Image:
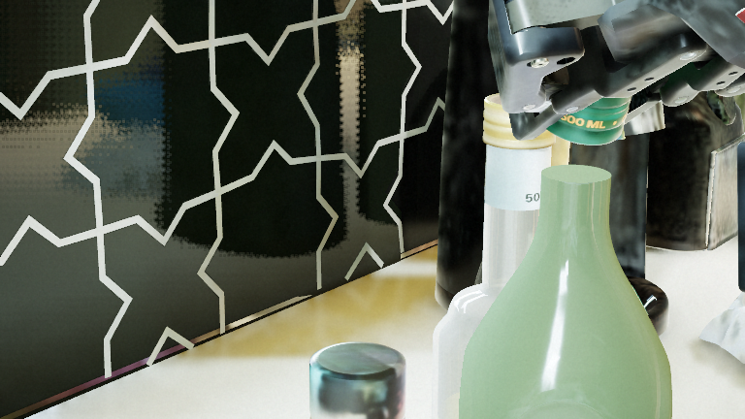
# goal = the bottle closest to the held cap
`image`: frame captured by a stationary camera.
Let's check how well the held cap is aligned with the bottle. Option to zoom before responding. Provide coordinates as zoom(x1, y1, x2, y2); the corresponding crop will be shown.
zoom(490, 80, 640, 230)
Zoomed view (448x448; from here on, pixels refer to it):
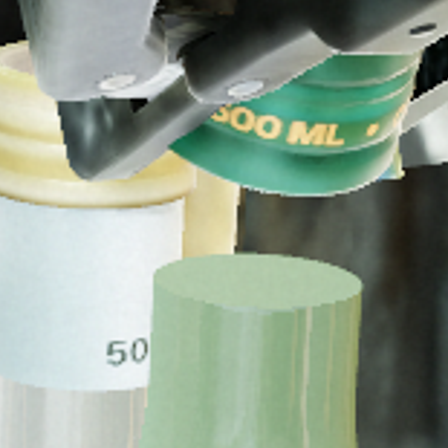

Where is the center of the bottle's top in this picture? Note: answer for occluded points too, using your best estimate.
(256, 280)

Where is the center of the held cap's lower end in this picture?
(264, 131)

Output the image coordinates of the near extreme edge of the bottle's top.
(255, 308)

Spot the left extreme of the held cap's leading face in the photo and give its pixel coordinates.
(137, 105)

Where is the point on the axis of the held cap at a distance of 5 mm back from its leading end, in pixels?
(274, 96)

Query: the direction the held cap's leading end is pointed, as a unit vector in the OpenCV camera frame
[-0.14, 0.81, 0.57]

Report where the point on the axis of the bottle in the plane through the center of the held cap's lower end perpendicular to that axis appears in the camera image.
(264, 131)

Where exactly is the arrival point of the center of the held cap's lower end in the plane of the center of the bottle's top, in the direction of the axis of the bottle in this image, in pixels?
(256, 280)

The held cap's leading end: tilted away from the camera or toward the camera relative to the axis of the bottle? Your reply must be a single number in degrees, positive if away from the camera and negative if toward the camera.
17

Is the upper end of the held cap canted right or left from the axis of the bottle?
right

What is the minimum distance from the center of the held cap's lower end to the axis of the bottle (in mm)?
0.1 mm
